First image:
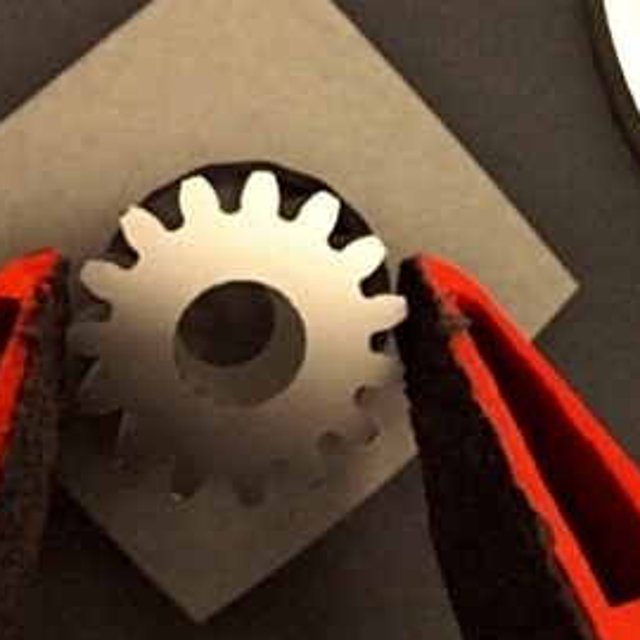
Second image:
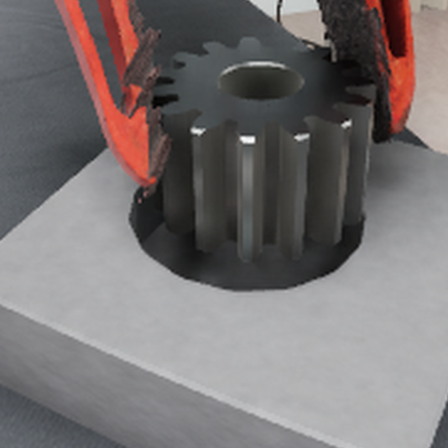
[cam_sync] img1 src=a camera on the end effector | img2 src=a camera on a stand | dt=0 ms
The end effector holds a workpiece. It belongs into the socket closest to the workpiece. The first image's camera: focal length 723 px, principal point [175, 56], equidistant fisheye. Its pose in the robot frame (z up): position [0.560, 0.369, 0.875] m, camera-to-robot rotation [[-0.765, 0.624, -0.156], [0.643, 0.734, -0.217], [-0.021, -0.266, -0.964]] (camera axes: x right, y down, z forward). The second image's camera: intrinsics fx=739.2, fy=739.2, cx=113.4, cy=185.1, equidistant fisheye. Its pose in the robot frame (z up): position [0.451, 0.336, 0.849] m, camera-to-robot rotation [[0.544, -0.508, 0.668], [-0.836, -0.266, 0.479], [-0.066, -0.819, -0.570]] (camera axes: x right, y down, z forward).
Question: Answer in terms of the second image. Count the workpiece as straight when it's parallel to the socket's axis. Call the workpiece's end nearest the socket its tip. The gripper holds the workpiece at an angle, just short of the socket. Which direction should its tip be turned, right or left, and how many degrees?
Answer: Left, 2.0 degrees
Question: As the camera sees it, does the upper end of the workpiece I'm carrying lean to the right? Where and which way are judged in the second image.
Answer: No
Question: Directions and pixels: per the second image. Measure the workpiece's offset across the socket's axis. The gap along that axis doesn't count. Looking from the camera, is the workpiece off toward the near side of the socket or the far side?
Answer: Far side
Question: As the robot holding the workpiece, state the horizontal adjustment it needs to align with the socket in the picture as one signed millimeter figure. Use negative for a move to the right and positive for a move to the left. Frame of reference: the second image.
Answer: +2.2 mm
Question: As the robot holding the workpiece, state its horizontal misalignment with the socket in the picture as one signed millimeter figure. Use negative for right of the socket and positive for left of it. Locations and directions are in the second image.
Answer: -2.2 mm
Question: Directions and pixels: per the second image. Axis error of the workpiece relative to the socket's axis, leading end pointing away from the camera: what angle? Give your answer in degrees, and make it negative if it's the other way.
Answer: -1.0
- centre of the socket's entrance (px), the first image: [245, 308]
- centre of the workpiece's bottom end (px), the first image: [225, 318]
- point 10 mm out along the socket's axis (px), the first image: [250, 313]
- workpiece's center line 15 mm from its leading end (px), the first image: [233, 332]
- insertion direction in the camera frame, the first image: [0.02, 0.27, 0.96]
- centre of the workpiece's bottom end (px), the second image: [259, 195]
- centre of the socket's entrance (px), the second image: [247, 210]
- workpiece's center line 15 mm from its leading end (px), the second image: [260, 129]
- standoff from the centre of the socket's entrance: 1.9 mm
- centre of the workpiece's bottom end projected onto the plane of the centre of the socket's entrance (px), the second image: [259, 202]
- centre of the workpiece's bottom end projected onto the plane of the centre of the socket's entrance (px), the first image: [224, 317]
